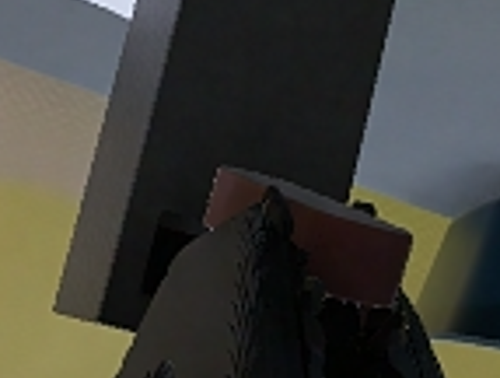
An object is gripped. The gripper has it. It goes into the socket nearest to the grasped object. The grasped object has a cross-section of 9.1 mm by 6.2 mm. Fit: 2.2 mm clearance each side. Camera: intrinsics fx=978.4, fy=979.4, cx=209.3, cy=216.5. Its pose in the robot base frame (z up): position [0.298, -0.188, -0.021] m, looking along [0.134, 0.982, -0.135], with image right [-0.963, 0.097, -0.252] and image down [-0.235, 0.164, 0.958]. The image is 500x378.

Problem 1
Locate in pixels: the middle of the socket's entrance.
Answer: (199, 264)
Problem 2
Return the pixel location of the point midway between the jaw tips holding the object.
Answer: (280, 241)
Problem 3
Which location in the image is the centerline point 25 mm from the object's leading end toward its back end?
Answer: (350, 255)
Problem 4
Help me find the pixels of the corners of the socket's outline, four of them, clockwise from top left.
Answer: (161, 208), (257, 237), (237, 319), (139, 293)
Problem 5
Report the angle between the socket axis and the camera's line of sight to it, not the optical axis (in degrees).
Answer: 23°
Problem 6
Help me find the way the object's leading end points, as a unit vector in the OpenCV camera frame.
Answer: [-0.33, -0.20, 0.92]
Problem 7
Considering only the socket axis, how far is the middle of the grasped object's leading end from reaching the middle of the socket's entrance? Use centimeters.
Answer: 2.09 cm
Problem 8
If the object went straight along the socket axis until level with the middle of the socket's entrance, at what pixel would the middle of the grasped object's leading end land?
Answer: (166, 206)
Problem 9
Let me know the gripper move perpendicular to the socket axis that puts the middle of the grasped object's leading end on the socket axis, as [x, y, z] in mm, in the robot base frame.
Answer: [-5.4, 3.1, 5.7]
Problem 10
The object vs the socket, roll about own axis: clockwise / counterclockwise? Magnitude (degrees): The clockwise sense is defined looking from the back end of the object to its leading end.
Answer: counterclockwise, 4°
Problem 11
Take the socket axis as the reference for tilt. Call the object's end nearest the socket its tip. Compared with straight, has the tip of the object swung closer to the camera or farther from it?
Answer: farther
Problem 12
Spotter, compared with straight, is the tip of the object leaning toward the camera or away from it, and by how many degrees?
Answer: Away from the camera, 4°
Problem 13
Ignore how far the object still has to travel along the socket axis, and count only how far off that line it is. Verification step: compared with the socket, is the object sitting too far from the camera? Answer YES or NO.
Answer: NO
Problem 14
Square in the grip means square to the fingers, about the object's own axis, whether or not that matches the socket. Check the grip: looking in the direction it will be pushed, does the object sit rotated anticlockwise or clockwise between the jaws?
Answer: It sits rotated anticlockwise between the jaws.
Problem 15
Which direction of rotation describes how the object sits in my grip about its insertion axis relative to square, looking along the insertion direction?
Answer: Counterclockwise
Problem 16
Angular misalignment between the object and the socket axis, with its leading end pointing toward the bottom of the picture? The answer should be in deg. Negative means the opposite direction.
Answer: -13
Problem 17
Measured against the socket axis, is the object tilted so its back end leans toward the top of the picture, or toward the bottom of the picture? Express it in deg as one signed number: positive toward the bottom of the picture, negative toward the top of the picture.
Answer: 13
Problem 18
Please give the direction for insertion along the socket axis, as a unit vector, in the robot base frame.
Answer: [0.50, 0.87, 0.00]
